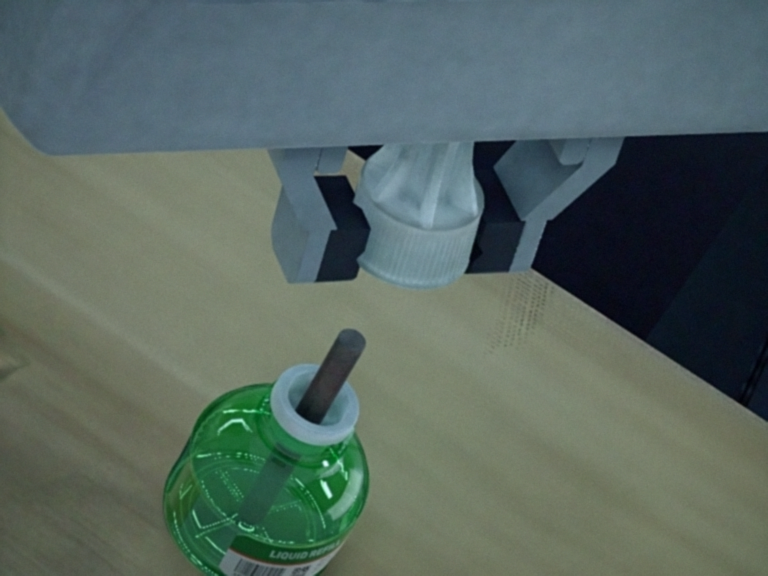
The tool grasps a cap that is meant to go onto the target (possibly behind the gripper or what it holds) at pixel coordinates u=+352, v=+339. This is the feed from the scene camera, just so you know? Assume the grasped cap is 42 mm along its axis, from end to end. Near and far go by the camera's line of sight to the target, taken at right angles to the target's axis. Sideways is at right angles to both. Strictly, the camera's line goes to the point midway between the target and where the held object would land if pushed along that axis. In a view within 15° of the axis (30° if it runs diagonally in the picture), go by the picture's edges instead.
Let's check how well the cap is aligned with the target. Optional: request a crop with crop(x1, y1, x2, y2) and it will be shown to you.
crop(240, 160, 520, 440)
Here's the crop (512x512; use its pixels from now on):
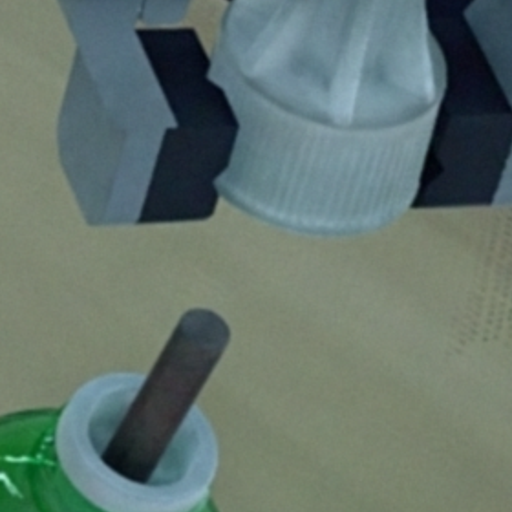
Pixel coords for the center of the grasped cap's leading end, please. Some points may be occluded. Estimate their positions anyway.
(301, 157)
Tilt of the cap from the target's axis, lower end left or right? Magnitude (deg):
9.8° right
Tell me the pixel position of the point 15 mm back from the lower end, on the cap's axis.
(330, 64)
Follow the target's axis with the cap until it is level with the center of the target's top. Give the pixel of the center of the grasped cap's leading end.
(195, 340)
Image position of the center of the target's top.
(206, 328)
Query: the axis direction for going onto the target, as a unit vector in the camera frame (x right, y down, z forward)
[-0.34, 0.59, 0.73]
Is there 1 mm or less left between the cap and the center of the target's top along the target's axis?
no
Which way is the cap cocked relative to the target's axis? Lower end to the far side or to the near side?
near side
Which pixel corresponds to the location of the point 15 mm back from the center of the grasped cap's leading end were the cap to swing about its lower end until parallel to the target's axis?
(345, 80)
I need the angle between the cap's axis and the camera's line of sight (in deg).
50.3
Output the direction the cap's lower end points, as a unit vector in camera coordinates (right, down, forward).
[-0.22, 0.73, 0.65]
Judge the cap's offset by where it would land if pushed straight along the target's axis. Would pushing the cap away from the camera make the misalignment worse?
No
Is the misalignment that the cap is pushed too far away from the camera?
No
